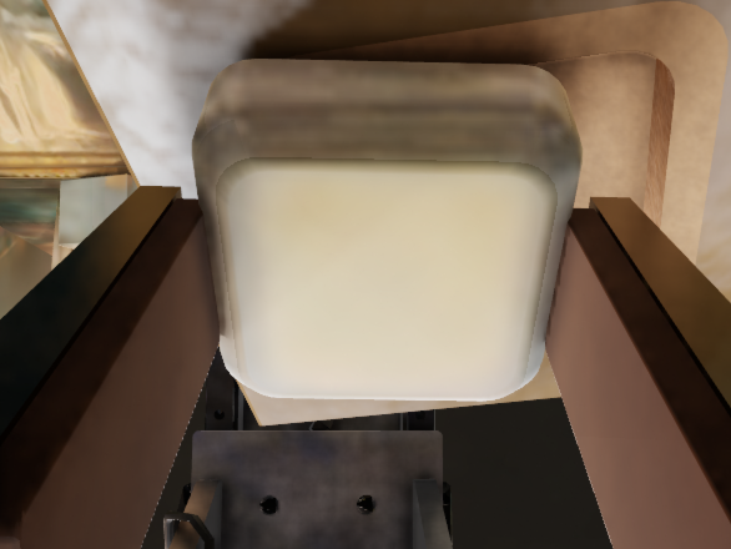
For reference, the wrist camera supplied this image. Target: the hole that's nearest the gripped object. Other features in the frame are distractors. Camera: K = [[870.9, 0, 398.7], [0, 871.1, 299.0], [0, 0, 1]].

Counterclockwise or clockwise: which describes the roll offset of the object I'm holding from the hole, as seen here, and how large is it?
Clockwise, 10.5°.
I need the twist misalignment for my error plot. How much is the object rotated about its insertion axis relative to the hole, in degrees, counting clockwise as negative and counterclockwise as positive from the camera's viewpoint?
-10.5°
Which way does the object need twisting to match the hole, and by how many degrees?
Counterclockwise, 10.5°
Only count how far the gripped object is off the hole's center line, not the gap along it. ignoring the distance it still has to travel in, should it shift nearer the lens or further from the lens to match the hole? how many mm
further from the lens, 5.4 mm
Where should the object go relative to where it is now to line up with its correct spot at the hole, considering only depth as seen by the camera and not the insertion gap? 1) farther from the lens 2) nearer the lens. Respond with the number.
1
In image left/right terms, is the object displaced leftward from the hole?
Yes
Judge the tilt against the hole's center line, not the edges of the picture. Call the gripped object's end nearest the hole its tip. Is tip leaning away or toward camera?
away
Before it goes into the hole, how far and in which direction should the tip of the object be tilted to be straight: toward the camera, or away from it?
8.2° toward the camera
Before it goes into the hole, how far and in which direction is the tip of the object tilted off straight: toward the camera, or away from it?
8.2° away from the camera
